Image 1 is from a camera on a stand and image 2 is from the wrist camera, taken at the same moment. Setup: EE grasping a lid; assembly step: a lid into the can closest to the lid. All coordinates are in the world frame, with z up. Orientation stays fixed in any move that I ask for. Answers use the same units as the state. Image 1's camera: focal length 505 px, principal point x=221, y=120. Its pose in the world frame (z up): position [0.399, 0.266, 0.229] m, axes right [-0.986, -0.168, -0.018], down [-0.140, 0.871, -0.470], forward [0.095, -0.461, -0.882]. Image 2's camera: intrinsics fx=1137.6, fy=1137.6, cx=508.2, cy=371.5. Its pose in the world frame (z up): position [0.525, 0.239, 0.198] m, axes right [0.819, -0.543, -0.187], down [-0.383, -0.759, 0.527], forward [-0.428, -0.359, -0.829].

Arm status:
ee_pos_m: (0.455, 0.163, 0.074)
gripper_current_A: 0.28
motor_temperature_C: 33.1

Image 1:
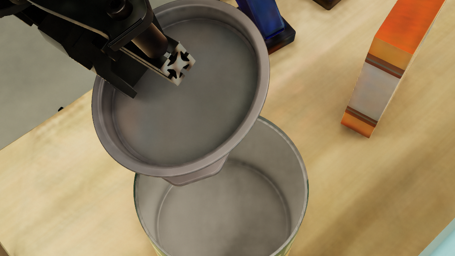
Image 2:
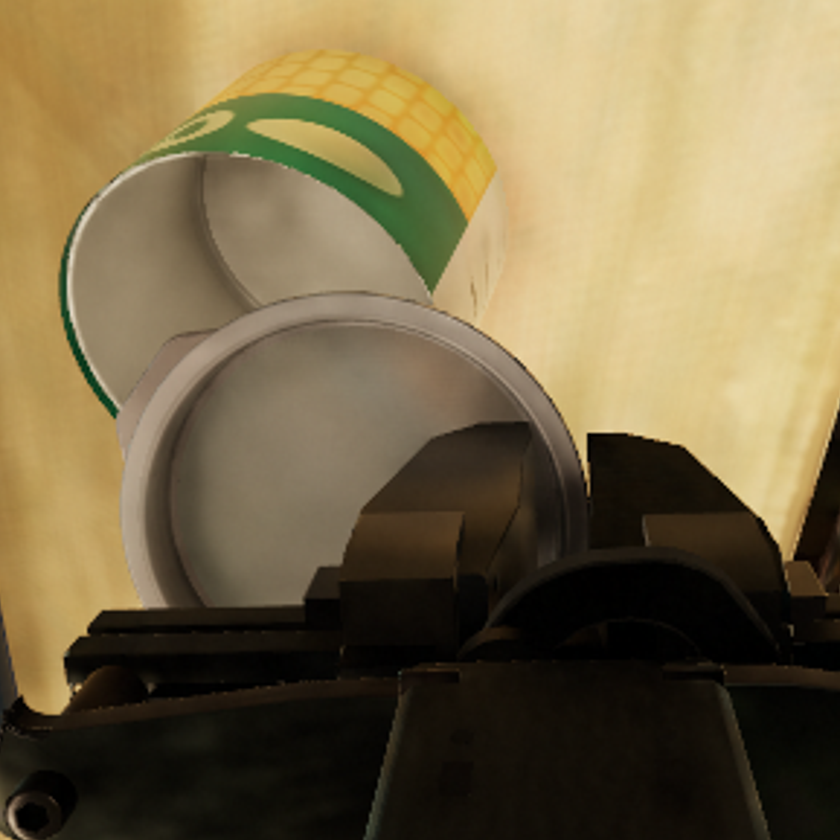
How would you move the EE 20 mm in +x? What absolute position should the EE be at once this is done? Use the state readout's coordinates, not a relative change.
(0.475, 0.163, 0.074)
